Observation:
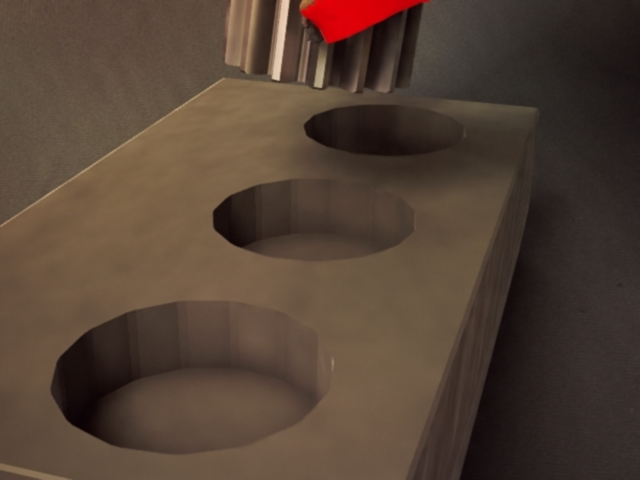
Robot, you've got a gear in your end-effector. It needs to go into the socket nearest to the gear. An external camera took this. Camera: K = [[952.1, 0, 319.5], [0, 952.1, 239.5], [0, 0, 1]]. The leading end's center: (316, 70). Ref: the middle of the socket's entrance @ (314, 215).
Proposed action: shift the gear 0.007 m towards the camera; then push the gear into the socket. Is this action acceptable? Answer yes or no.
No. Swing the gear's rear end 8 degrees left and 5 degrees towards the camera, pivoting on its leading end. Then make that move, and guide it straight in.

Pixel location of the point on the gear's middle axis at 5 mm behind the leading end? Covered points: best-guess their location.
(319, 48)

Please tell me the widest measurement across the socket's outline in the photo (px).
204

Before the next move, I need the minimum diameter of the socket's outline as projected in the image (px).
82

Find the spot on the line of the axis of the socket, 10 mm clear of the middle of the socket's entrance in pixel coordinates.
(315, 175)

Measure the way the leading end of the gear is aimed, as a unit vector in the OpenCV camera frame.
[-0.14, 0.93, 0.35]

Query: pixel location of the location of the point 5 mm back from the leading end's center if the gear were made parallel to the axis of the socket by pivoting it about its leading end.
(316, 48)

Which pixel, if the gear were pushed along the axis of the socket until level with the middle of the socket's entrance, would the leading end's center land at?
(315, 203)

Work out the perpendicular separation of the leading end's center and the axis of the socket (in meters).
0.007
